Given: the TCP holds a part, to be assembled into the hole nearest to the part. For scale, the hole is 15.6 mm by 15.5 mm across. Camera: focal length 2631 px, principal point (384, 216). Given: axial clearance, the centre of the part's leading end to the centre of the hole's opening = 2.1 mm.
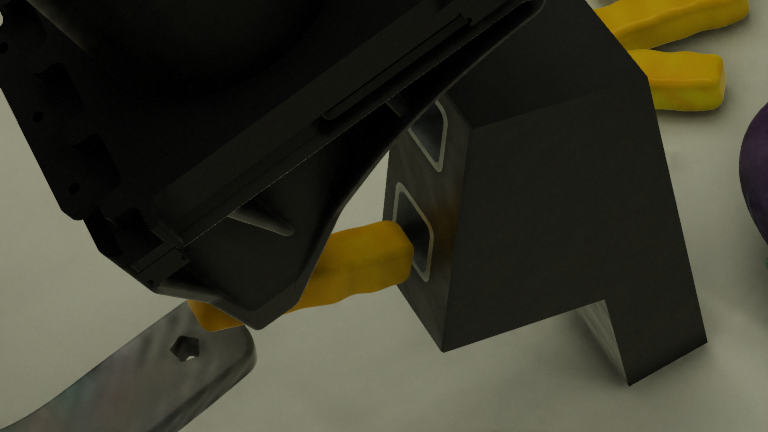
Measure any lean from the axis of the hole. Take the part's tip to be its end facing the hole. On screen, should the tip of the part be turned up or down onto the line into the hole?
up

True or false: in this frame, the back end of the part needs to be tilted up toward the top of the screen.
False

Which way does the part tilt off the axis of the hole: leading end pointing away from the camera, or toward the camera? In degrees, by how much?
away, 3°

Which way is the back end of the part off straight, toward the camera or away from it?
Toward the camera, by 3°.

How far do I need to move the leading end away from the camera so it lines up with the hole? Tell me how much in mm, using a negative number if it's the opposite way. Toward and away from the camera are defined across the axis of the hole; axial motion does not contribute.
-2.6

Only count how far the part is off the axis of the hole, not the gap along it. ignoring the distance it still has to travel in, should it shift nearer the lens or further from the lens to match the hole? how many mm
nearer the lens, 2.6 mm
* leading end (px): (405, 249)
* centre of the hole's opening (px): (412, 231)
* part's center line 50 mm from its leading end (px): (208, 298)
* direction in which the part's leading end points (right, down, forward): [0.89, -0.21, 0.41]
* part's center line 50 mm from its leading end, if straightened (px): (208, 311)
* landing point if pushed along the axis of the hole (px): (413, 247)
